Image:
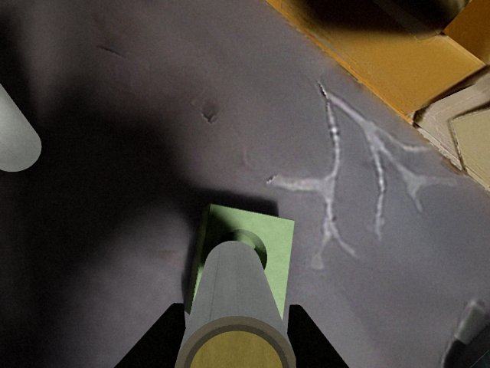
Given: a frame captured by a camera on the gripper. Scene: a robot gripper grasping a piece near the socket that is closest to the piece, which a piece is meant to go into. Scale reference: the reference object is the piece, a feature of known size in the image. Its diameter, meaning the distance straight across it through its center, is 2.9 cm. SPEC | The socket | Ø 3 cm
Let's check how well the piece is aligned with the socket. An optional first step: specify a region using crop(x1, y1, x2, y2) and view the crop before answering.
crop(130, 118, 380, 368)
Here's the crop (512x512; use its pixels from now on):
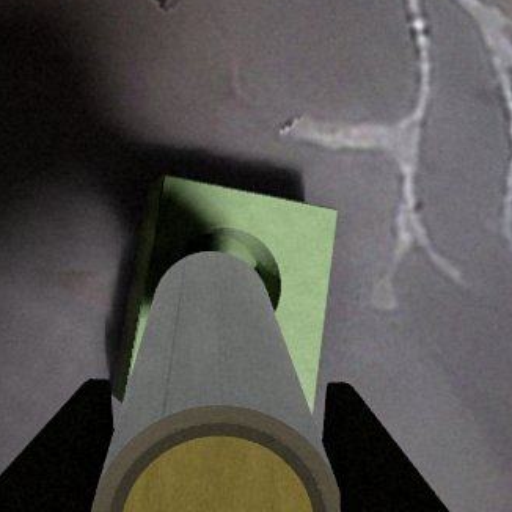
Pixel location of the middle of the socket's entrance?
(227, 284)
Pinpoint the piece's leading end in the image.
(211, 309)
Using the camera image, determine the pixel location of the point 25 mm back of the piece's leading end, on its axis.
(211, 336)
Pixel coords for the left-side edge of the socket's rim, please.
(171, 284)
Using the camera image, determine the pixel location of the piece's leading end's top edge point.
(211, 251)
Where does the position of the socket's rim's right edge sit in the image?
(281, 285)
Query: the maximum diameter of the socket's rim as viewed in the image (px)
116
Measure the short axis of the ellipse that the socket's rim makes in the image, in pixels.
109
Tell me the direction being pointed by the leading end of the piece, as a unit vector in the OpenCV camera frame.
[-0.04, -0.02, 1.00]
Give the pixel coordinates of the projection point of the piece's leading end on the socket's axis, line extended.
(238, 283)
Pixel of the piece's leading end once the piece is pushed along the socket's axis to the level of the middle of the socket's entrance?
(201, 309)
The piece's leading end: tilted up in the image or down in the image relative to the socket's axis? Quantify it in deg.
12.5° up
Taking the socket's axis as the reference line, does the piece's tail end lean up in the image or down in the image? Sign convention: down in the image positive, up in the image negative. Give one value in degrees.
+12.5
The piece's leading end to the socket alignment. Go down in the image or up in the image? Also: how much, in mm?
6.3 mm up
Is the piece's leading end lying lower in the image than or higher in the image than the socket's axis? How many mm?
6.3 mm lower
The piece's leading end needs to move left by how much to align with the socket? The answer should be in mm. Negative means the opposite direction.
-6.9
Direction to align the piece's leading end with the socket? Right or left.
Right
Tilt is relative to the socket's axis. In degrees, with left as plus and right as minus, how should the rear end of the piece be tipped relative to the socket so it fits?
-12.8°
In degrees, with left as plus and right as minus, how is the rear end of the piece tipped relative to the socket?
+12.8°
